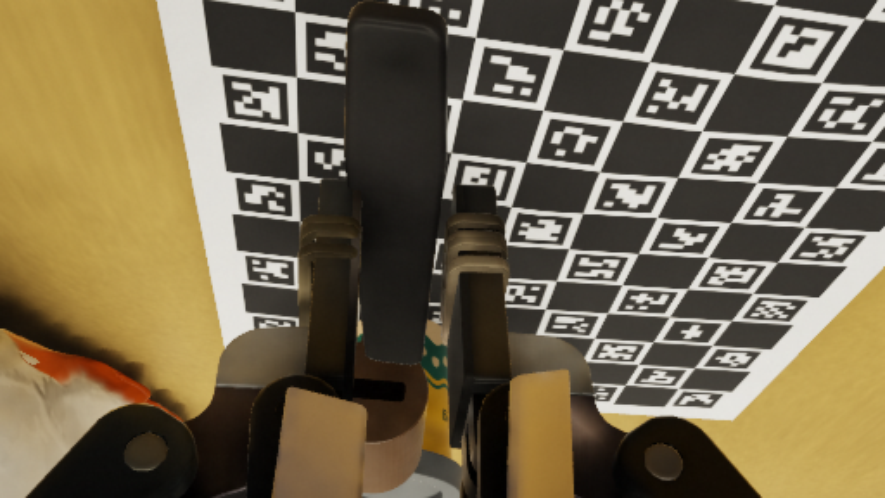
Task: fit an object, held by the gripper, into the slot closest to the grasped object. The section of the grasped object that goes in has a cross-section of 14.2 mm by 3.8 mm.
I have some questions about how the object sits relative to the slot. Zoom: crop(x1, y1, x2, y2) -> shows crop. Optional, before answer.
crop(260, 200, 460, 400)
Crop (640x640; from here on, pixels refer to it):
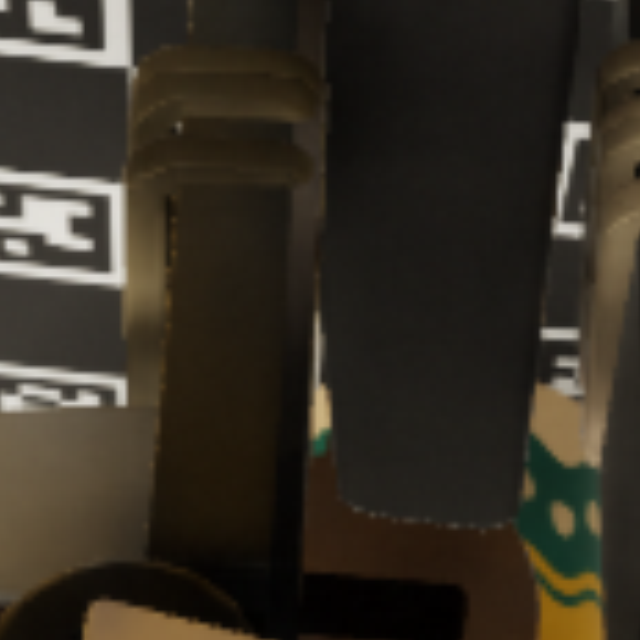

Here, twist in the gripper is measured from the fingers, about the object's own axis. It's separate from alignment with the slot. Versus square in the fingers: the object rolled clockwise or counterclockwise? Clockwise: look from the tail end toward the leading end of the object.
Clockwise

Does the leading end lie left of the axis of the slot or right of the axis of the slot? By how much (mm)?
Right, 4.9 mm

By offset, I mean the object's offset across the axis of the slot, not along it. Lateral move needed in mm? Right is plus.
-4.9 mm

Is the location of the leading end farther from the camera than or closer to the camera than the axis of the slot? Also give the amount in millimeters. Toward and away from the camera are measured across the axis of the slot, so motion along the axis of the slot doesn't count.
Farther, 0.6 mm

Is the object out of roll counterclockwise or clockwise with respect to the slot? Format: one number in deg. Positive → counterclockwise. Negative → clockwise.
-2
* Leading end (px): (432, 503)
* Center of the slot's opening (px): (363, 608)
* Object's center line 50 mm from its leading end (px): (439, 121)
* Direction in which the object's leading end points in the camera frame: [-0.05, 0.52, 0.86]
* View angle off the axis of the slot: 22 degrees
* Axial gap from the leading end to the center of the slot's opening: 17.4 mm
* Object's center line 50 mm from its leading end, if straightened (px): (445, 125)
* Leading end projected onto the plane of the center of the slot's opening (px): (429, 600)
